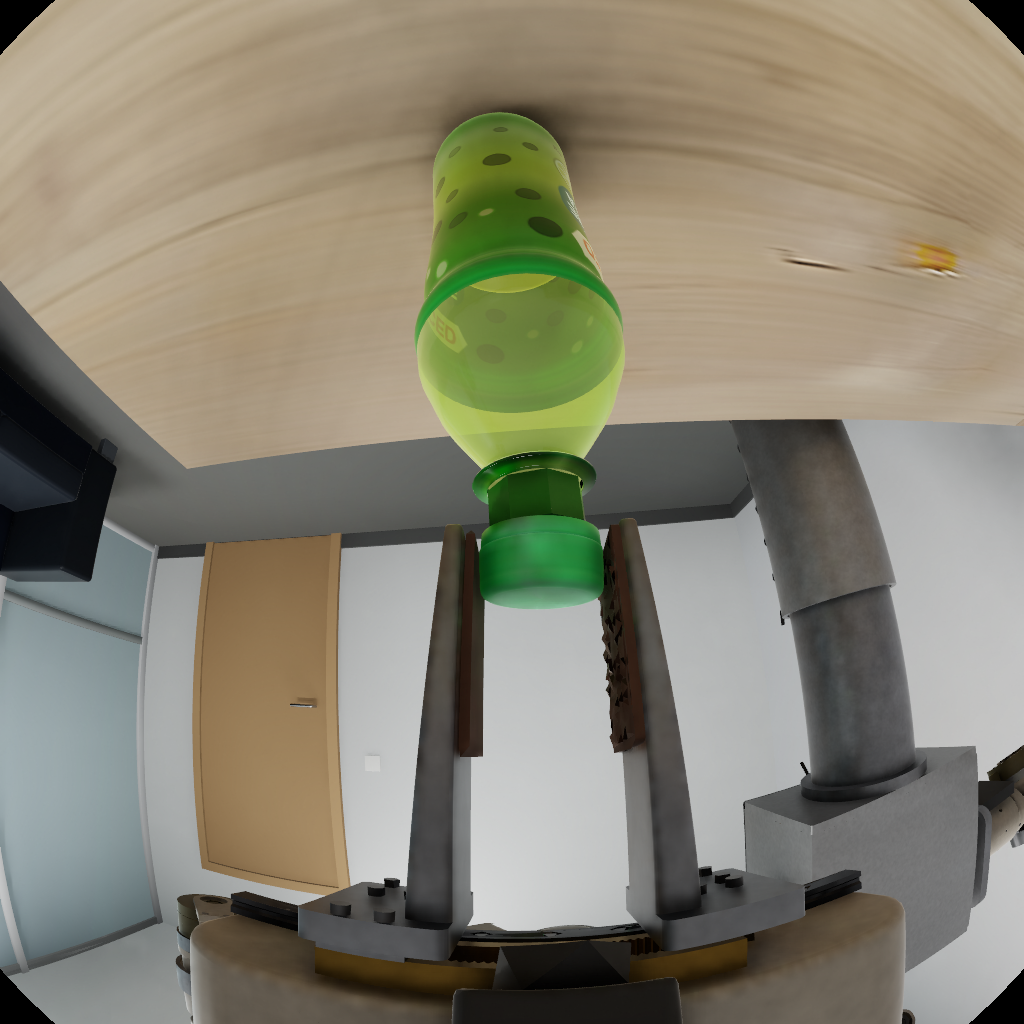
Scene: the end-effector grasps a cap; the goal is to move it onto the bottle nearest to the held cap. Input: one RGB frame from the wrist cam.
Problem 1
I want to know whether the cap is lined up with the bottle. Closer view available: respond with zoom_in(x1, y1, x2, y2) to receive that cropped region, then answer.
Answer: zoom_in(470, 430, 660, 620)
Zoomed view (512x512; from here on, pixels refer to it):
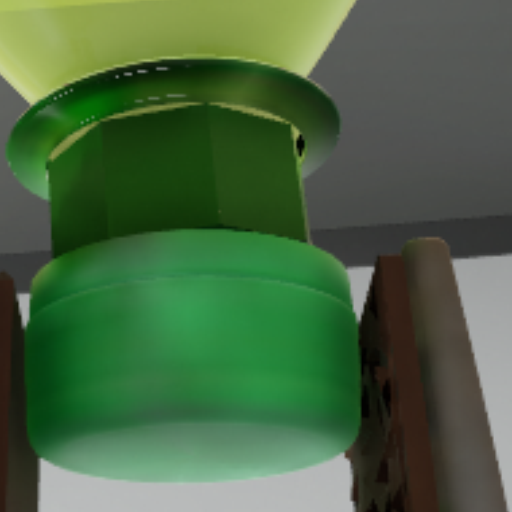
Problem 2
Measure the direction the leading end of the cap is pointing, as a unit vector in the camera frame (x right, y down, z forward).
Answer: [-0.01, -0.92, 0.39]
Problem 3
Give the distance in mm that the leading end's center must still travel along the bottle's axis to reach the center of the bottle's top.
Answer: 1 mm
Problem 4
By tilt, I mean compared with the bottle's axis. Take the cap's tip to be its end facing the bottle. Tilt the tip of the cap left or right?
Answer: Left
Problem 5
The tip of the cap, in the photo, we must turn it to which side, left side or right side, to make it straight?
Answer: left
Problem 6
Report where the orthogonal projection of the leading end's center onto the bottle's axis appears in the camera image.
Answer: [189, 292]
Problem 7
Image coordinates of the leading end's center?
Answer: [190, 290]
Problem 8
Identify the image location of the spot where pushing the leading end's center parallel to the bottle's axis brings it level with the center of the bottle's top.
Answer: [188, 276]
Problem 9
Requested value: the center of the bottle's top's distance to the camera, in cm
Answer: 11.7 cm
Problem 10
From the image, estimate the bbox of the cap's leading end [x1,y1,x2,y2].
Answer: [29, 229, 349, 339]
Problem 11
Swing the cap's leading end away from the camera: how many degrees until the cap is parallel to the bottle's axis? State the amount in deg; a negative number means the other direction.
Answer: 0
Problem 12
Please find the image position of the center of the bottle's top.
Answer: [188, 278]
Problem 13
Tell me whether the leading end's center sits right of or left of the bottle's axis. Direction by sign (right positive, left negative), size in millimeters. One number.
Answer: 0
